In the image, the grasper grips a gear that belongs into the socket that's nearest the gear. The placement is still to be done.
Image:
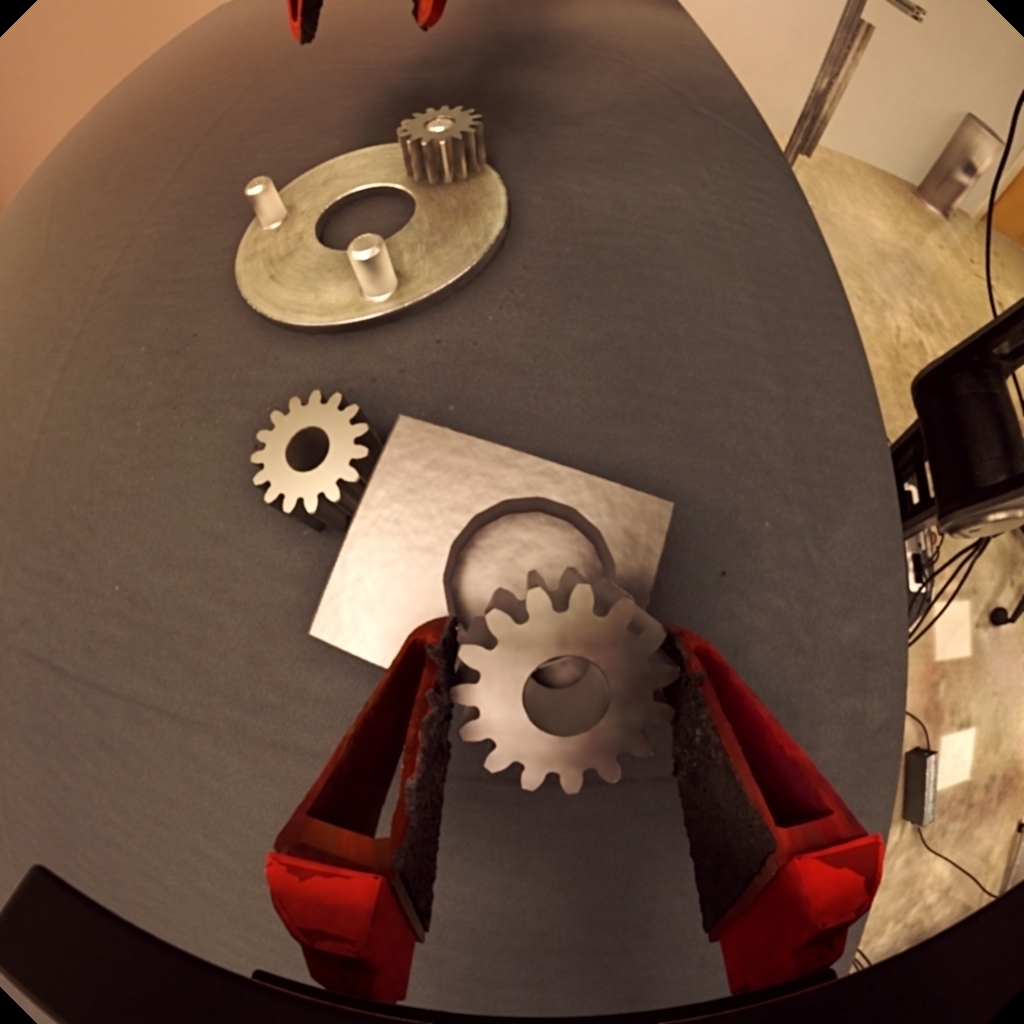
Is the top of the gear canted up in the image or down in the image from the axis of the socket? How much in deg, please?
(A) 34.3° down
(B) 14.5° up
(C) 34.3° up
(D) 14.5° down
D
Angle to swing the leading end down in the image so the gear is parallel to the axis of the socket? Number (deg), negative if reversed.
14.5
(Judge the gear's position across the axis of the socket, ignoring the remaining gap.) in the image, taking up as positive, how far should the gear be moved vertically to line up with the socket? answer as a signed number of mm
+18.9 mm
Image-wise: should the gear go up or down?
Up
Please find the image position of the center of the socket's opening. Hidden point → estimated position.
[529, 580]
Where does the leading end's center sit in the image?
[557, 657]
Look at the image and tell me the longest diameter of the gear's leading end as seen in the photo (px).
183 px
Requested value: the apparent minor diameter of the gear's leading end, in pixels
171 px
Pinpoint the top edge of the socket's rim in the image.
[529, 496]
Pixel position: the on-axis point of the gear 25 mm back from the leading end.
[566, 696]
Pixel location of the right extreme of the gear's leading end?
[648, 654]
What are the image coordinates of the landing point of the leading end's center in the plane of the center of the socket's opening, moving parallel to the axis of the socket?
[555, 656]
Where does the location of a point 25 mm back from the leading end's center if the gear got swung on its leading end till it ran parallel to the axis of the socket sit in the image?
[568, 662]
